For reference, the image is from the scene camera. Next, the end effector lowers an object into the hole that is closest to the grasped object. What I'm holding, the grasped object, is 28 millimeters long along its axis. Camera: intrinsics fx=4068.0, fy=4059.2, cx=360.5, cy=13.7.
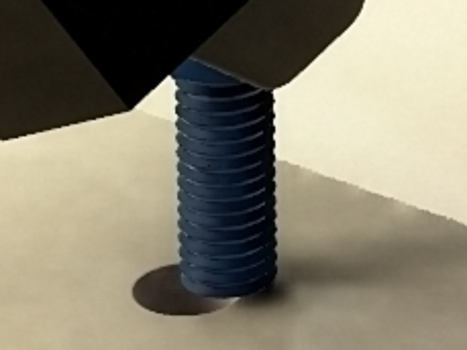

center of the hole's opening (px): (188, 287)
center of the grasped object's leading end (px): (228, 275)
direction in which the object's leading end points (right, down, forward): [0.00, 0.91, 0.40]
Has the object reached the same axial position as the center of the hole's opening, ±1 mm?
yes
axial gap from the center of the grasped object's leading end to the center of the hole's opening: 0.7 mm
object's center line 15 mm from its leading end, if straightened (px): (219, 113)
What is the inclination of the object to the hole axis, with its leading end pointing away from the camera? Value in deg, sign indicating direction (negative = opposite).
-1
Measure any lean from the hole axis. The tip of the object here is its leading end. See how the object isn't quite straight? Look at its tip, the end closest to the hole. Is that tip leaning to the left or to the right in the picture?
Left
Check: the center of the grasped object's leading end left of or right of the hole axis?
right
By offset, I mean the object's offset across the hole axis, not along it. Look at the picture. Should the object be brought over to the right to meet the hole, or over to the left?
left
